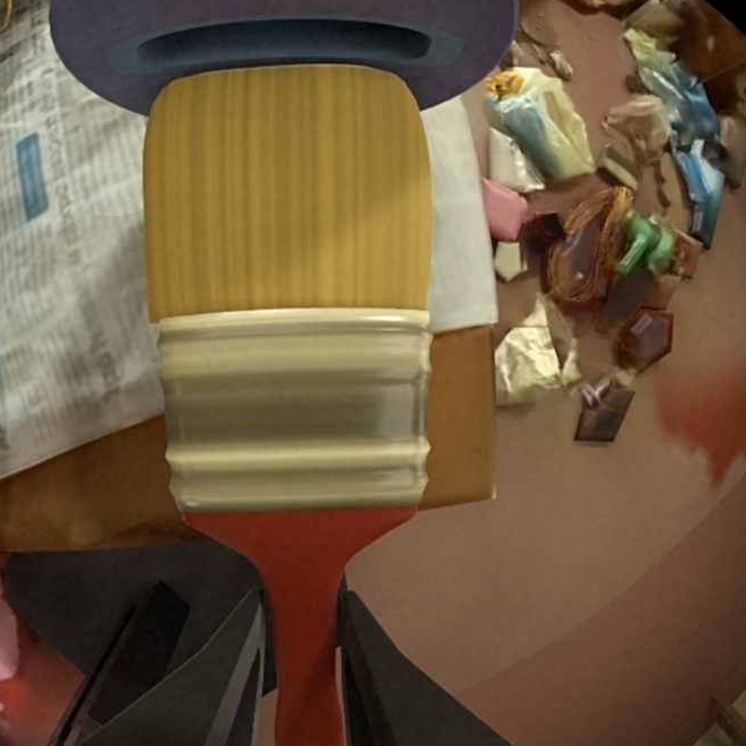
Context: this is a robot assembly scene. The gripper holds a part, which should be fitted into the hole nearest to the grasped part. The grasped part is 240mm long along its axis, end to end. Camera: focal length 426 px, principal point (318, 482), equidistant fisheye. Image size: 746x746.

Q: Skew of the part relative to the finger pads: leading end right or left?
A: Left
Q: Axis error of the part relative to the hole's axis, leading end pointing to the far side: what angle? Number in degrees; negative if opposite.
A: -1
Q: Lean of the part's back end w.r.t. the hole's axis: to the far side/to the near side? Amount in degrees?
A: Far side, 1°
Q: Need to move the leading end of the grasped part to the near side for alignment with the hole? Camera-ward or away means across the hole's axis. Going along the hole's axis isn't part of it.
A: Yes
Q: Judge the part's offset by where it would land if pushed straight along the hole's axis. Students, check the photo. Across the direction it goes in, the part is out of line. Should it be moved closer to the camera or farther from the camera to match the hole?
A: Closer
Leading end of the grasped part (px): (283, 66)
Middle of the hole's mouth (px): (282, 39)
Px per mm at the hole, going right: 4.9
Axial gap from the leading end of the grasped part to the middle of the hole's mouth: 2 mm
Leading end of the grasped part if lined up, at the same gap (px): (282, 43)
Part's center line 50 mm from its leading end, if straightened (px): (283, 263)
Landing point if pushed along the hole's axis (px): (283, 62)
